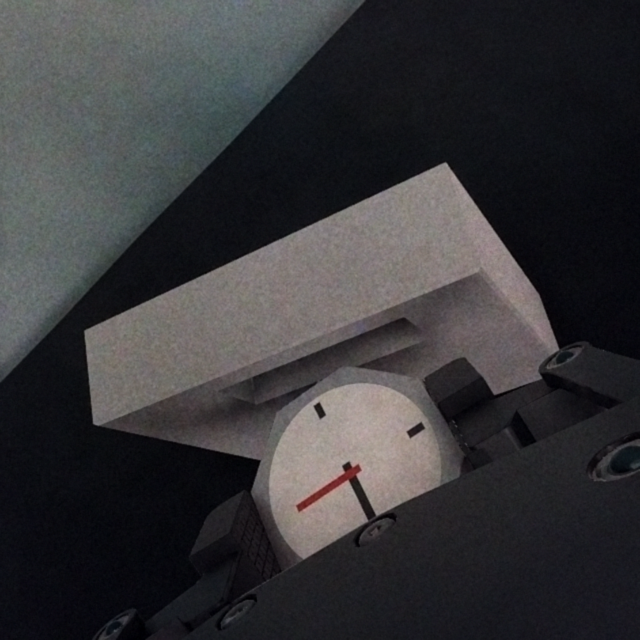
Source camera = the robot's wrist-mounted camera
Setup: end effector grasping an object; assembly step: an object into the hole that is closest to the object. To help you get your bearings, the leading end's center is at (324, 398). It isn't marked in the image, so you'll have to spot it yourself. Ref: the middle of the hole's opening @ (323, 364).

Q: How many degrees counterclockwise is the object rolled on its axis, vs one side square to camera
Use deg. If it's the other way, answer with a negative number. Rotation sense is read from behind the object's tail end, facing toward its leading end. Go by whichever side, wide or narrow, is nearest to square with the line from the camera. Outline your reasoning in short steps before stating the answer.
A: Across its leading end, its midline runs from (285, 425) to (363, 370)
Square to the camera, that would run from (280, 420) to (367, 376)
So it's rolled about 16° counterclockwise
So: 16

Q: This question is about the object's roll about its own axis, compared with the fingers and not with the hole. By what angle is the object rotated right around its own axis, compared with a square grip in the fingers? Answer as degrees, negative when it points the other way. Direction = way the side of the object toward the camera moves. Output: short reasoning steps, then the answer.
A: Across its leading end, its midline runs from (285, 425) to (363, 370)
Square in the fingers, that would run from (283, 423) to (365, 372)
So it's rolled about 6° left
So: -6

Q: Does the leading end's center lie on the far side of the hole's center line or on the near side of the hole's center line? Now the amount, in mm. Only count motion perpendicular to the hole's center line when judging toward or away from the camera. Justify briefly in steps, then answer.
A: Leading end at (324, 398), hole at (323, 364)
Gap along the axis ≈ 5.1 mm
Pushed straight in, it lands at (318, 372)
Its miss has a component of 6.6 px to the far side
Scale that way ≈ 1.83 px/mm
Offset = 6.6 / 1.83 = 3.6 mm
So: 3.6 mm to the far side

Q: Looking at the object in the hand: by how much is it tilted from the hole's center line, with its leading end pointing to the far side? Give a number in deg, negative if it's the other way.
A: 13

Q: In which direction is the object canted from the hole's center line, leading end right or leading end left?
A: Left

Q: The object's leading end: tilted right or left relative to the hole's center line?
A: Left

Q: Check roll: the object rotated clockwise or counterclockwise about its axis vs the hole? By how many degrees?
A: 2° clockwise

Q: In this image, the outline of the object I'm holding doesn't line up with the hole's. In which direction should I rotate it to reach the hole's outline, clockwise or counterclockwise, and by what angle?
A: Counterclockwise, 2°.

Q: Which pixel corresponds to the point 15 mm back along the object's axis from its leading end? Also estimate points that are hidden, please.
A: (358, 466)

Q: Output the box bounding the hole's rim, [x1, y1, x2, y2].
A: [216, 316, 431, 404]

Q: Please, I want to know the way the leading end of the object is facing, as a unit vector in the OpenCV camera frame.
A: [-0.39, -0.72, 0.57]

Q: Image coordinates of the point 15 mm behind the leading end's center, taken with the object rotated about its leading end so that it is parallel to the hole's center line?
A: (342, 478)
